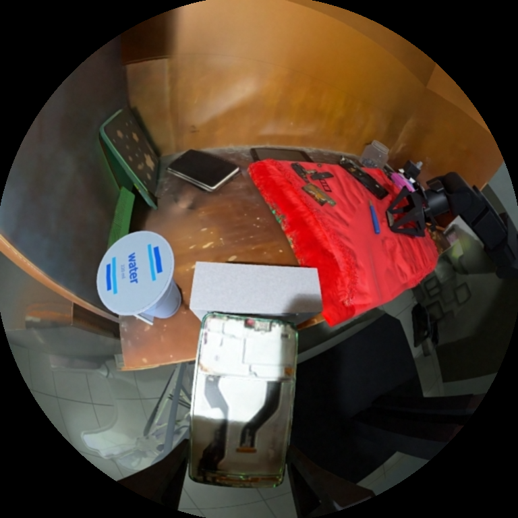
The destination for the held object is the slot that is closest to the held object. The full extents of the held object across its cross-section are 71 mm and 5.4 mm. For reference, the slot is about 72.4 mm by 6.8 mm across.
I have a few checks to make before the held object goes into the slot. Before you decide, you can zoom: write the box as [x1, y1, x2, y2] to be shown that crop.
[100, 230, 370, 500]
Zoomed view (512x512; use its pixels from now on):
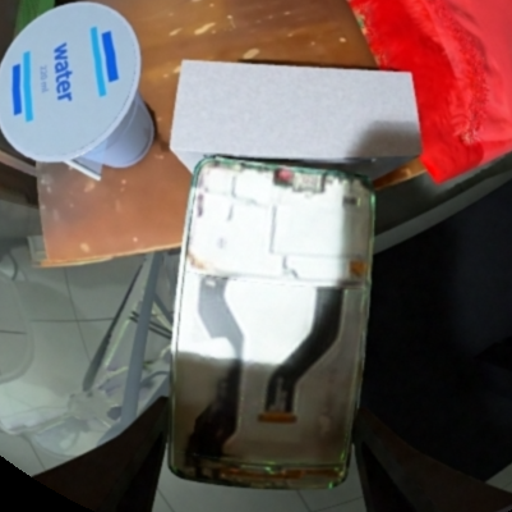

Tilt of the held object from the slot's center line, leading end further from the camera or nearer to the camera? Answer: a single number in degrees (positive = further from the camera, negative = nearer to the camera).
0

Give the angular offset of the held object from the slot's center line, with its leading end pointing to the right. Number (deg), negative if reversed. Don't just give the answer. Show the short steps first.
Leading end at [286, 166]
50 mm back along its center line: [274, 293]
If it were straight, that would be at [287, 294]
The difference has a component of 12.5 px to the left
At about 2.75 px/mm, that's 12.5 / 2.75 = 4.5 mm
Its back end leans asin(4.5 / 50) = 5° that way, so its leading end points to the right
Answer: +5

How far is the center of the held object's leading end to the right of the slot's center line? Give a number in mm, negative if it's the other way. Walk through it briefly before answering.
Leading end at [286, 166], slot at [291, 160]
Gap along the axis ≈ 4.0 mm
Pushed straight in, it lands at [286, 156]
Its miss has a component of 4.4 px to the left
Scale that way ≈ 2.48 px/mm
Offset = 4.4 / 2.48 = 1.8 mm
Answer: -1.8

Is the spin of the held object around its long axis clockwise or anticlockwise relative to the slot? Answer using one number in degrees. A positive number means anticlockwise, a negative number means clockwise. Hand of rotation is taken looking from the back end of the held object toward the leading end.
+1

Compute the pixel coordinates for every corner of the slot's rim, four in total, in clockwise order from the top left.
[202, 154], [377, 159], [372, 162], [205, 158]

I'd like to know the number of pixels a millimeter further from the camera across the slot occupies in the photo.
0.5

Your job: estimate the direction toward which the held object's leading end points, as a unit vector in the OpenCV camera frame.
[0.08, -0.86, 0.50]

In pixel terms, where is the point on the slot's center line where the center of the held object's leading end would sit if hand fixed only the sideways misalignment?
[291, 170]

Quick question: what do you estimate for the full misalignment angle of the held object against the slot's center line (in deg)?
5
